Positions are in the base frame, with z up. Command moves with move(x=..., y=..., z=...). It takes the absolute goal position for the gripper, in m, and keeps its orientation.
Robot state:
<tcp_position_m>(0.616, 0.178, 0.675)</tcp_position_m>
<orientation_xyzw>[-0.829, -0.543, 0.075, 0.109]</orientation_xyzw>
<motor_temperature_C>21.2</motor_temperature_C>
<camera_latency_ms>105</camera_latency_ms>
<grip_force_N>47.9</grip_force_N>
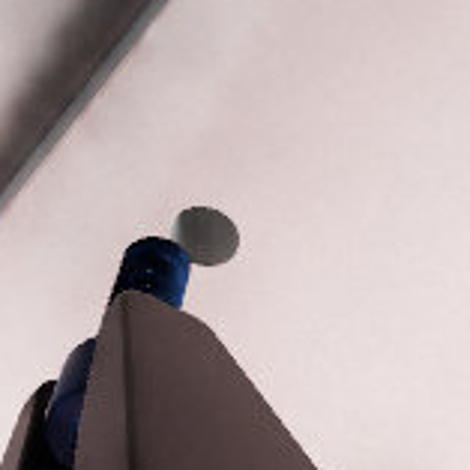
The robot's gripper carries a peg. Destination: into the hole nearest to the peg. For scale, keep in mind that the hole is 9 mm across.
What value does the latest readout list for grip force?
47.9 N
